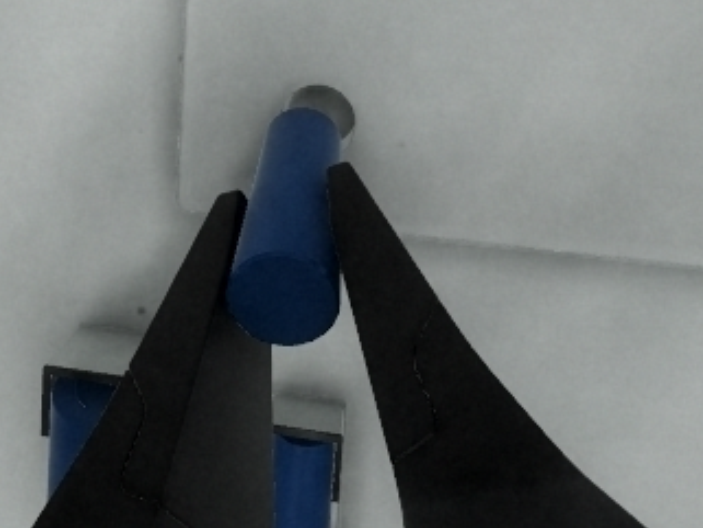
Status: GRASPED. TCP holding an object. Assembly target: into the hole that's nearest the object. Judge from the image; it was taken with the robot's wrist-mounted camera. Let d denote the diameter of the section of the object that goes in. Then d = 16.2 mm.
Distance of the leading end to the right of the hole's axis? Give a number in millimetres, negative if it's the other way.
-2.3
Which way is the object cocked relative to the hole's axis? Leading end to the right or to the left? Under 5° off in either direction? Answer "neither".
neither
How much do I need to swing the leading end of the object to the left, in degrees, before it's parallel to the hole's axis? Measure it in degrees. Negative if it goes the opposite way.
-3
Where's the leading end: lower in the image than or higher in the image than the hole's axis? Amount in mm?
lower, 2.7 mm
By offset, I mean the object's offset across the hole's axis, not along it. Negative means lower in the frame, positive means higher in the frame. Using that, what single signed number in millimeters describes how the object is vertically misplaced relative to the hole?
-2.7 mm
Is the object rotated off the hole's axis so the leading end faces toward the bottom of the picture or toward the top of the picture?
up
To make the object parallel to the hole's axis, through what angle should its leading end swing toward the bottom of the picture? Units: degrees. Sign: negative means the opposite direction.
14
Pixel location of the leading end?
(303, 141)
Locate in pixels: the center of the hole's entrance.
(317, 122)
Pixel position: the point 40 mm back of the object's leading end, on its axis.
(287, 257)
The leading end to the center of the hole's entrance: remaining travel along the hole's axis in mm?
Hard to tell from nearly end-on: about 1 to 17 mm. A side view would settle it.
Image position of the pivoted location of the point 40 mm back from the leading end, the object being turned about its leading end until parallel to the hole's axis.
(274, 196)
